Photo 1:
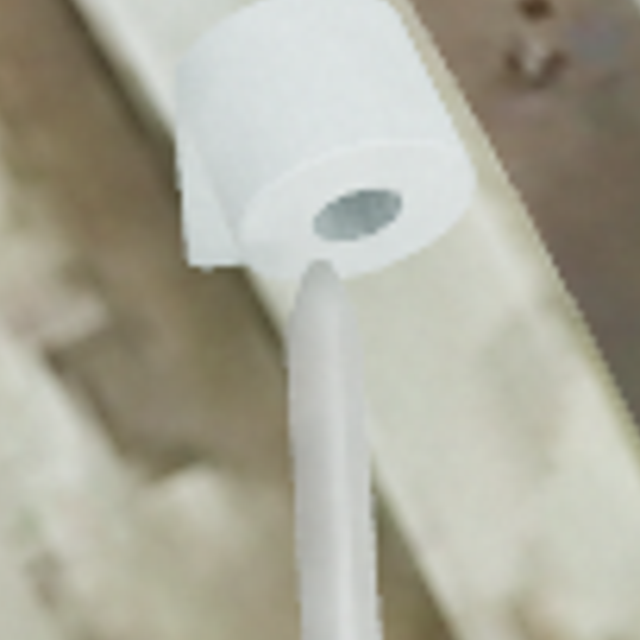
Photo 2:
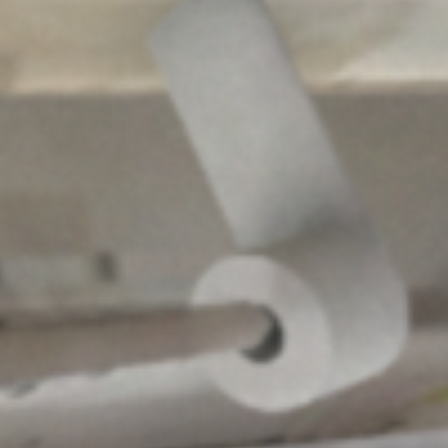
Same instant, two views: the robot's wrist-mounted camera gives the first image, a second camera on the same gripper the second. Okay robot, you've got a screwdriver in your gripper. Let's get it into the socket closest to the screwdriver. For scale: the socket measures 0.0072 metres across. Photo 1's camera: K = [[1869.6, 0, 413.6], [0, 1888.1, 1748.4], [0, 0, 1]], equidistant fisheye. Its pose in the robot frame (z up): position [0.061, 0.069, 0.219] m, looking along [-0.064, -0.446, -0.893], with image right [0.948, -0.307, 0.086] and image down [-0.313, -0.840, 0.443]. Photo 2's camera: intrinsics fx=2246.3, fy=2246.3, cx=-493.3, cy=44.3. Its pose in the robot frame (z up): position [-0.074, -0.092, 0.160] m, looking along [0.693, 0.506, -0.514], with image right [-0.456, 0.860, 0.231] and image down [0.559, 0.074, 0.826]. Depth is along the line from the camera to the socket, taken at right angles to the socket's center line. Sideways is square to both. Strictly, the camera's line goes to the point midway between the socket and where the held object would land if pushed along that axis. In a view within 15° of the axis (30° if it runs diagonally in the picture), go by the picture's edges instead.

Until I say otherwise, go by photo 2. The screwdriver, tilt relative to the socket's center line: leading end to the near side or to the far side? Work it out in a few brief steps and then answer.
If it were straight, the screwdriver would be seen about 36° from end-on
It's seen about 21° from end-on
Its rear end leans 36 - 21 = 15° to the near side, so its leading end points to the far side
=> Far side
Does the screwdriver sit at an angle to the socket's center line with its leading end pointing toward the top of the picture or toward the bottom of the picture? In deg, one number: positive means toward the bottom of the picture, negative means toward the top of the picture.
5
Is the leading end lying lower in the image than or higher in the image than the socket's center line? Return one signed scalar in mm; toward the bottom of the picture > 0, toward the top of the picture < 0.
-0.9
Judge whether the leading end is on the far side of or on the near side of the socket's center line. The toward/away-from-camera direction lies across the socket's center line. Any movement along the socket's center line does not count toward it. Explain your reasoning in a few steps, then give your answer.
Photo 2: leading end at [264, 321], socket at [256, 332]
Photo 1: leading end at [319, 260], socket at [357, 215]
Let g be the gap along the axis, d the offset away from photo 2's camera, and s the offset downward in photo 2
s ≈ -0.9 mm
In photo 2 it looks -1.3 mm out along the axis: 0.59 g + 0.81 d = -1.3
In photo 1 it looks 2.3 mm out along the axis: 0.85 g + 0.2 d - 0.49 s = 2.3
Solving: g = 3.1 mm, d = -3.9 mm
=> Near side
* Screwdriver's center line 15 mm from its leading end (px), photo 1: [328, 427]
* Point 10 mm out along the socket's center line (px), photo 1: [400, 314]
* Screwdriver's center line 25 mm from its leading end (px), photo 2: [174, 333]
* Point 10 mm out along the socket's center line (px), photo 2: [206, 351]
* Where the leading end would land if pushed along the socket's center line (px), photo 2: [280, 316]
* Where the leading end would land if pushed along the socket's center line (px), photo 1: [306, 229]
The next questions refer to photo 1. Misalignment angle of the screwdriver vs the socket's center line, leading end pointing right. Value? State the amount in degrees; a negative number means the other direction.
15
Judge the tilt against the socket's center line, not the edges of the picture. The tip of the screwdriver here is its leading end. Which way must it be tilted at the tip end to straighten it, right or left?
left
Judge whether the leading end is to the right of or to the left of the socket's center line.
Left
